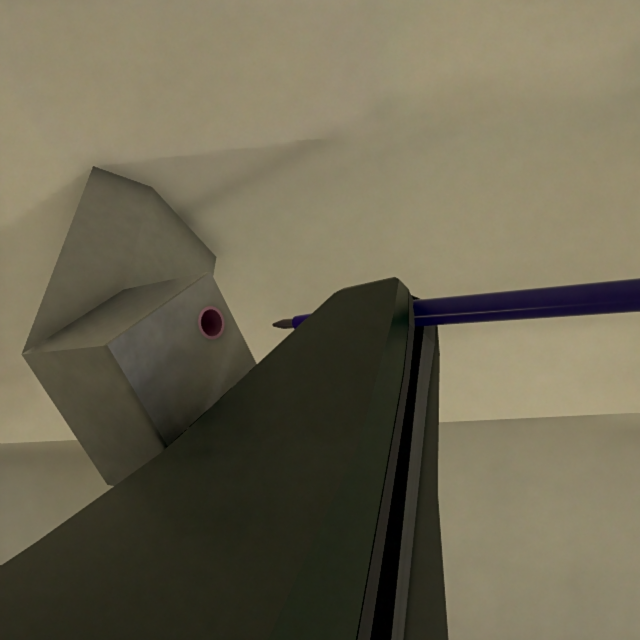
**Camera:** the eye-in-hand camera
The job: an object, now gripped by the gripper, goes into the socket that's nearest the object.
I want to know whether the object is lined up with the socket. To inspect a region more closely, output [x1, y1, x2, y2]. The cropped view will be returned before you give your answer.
[140, 270, 310, 440]
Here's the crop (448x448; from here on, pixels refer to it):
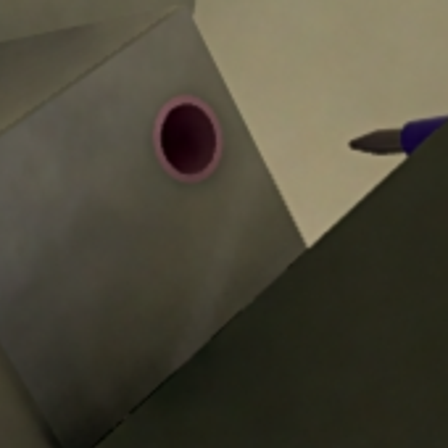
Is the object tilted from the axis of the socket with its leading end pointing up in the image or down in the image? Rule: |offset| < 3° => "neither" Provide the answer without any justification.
neither
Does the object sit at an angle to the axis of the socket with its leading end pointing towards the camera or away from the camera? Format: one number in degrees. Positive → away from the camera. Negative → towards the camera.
-1.8
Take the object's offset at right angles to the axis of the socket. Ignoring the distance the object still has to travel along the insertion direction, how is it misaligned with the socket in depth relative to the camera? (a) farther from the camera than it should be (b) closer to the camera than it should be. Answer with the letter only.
a
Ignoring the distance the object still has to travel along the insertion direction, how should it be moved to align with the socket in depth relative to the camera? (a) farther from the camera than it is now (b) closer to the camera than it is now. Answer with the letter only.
b
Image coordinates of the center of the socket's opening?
[188, 139]
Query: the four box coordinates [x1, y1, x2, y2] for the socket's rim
[160, 103, 216, 175]
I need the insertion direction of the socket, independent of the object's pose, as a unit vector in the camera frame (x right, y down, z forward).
[-0.76, 0.08, 0.64]
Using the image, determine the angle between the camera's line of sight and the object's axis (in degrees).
47.6°
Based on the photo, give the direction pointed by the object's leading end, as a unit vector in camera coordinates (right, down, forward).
[-0.79, 0.07, 0.62]
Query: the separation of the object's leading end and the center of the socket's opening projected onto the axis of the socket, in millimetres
9.5 mm
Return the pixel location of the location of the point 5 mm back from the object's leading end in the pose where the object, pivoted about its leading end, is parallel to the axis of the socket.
[405, 138]
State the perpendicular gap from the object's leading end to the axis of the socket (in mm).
6.6 mm
